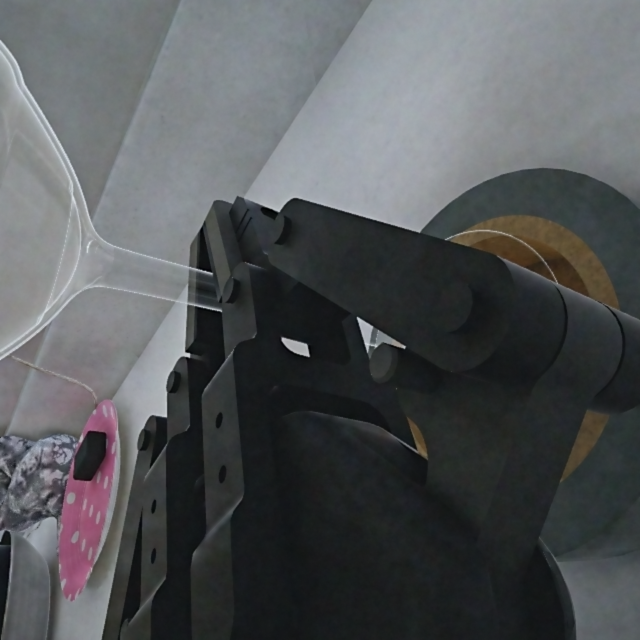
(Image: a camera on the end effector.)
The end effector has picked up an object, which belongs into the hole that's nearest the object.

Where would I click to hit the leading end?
x=457, y=350
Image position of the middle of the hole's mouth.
x=481, y=355
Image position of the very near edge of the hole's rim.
x=594, y=381
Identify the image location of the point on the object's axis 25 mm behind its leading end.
x=396, y=336
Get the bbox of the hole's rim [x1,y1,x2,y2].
[400, 235, 598, 483]
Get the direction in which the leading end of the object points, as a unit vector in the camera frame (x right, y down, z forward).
[0.82, 0.19, 0.54]
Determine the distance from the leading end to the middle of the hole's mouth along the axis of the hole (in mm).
10.7
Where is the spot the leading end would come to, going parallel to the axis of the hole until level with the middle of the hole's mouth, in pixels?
x=481, y=356
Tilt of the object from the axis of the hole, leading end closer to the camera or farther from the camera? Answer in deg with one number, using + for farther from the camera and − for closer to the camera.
2
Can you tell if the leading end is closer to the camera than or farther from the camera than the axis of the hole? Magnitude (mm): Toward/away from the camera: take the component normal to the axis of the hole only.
0.3 mm closer
